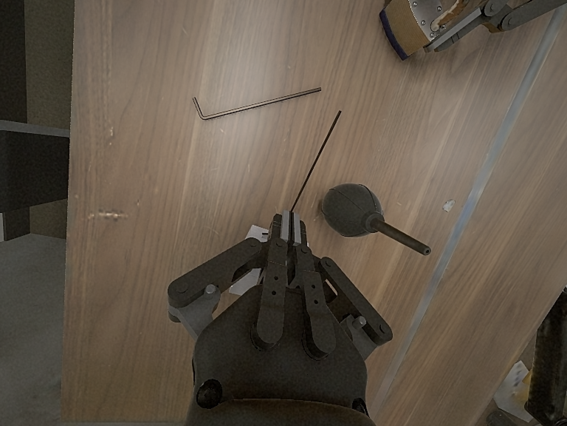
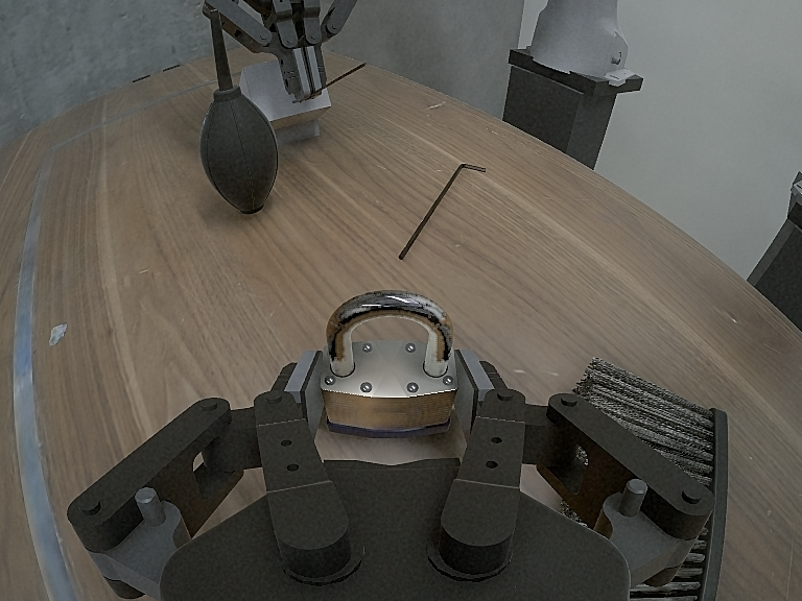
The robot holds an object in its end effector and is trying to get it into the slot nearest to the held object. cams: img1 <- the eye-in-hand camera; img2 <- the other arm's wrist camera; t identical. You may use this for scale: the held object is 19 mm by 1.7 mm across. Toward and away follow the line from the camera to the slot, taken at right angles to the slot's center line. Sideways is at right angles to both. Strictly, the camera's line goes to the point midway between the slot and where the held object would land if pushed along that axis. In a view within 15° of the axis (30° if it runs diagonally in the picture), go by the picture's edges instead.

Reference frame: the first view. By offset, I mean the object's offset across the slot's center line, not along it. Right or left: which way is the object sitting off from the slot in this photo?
left

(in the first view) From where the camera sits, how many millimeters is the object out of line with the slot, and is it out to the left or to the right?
2.7 mm, to the left

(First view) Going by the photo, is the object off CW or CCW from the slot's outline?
It's off 16° CCW.

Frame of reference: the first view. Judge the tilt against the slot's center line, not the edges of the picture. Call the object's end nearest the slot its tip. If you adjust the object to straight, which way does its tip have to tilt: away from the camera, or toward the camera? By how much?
Away from the camera, 4 degrees

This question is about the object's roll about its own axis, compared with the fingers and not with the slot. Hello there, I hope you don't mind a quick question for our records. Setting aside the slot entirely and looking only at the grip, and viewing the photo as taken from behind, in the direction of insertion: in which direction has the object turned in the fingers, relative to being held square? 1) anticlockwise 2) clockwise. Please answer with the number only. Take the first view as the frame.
1

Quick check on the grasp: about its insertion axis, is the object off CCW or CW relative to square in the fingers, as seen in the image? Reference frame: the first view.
CCW

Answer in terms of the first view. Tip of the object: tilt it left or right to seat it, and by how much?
Left by 6°

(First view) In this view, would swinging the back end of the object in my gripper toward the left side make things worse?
Yes
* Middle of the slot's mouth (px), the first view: [271, 239]
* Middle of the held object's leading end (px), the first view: [270, 235]
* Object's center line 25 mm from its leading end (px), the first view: [279, 216]
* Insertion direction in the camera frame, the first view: [-0.39, 0.62, 0.68]
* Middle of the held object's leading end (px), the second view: [308, 97]
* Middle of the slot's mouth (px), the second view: [303, 99]
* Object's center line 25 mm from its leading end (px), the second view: [319, 91]
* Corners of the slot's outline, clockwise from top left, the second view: [291, 101], [314, 95], [315, 98], [292, 103]
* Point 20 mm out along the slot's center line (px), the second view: [309, 92]
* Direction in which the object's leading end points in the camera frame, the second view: [-0.52, -0.26, 0.81]
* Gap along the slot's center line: 5.9 mm
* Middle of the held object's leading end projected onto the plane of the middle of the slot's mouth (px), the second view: [306, 99]
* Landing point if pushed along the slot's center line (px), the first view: [268, 238]
